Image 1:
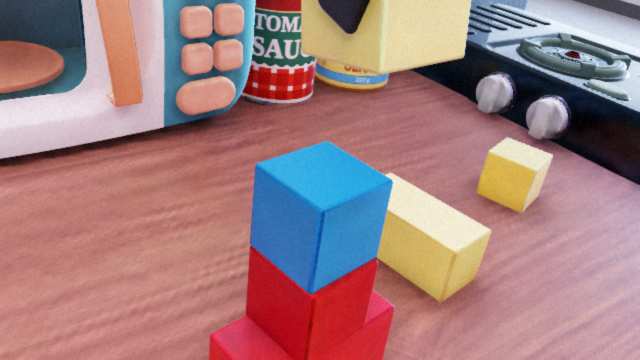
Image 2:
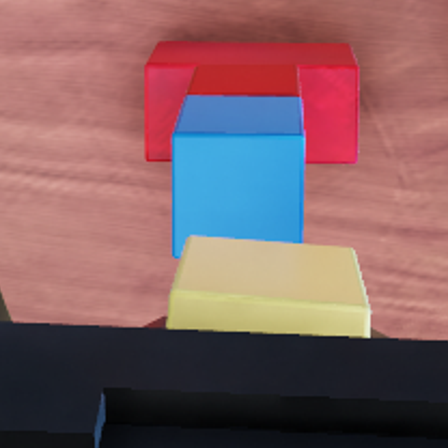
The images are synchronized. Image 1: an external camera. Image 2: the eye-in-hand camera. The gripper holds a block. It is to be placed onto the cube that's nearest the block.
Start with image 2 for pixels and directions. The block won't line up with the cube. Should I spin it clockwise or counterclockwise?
Spin it 3° counterclockwise.
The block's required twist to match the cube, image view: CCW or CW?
CCW
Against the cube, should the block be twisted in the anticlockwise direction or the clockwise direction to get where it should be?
anticlockwise
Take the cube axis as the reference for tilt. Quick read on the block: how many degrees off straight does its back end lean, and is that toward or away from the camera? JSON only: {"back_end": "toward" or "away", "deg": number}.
{"back_end": "toward", "deg": 9}
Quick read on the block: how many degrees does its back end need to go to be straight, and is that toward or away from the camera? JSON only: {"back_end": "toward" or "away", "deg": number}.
{"back_end": "away", "deg": 9}
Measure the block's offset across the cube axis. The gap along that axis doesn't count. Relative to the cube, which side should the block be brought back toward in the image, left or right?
Left
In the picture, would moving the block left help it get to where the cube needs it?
Yes
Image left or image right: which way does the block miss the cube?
Image right
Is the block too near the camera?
No
